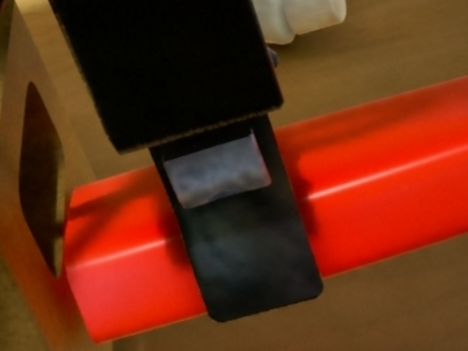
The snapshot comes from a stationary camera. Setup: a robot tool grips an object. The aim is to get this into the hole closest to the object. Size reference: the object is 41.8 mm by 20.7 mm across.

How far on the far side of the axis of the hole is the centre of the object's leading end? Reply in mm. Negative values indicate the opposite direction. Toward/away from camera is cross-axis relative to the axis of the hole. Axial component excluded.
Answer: +4.3
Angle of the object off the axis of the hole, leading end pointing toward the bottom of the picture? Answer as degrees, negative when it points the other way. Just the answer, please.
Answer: +2
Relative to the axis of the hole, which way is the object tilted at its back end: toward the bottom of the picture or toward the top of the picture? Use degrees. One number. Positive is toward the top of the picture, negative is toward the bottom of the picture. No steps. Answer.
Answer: +2
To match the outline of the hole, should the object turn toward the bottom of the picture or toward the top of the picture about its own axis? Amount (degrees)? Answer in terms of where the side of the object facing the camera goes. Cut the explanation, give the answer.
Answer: 17° down
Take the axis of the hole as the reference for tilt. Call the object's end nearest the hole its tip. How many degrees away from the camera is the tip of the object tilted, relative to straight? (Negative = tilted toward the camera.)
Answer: -2°
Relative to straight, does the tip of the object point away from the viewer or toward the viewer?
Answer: toward
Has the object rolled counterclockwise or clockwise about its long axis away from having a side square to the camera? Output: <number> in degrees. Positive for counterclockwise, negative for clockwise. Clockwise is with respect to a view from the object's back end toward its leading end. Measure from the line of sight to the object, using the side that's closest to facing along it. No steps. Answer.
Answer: +23
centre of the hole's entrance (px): (43, 174)
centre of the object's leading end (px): (85, 260)
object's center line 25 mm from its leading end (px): (200, 226)
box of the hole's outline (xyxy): [15, 69, 66, 292]
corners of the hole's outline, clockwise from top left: (28, 69), (66, 151), (61, 292), (15, 202)
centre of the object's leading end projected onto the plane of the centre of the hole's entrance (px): (72, 263)
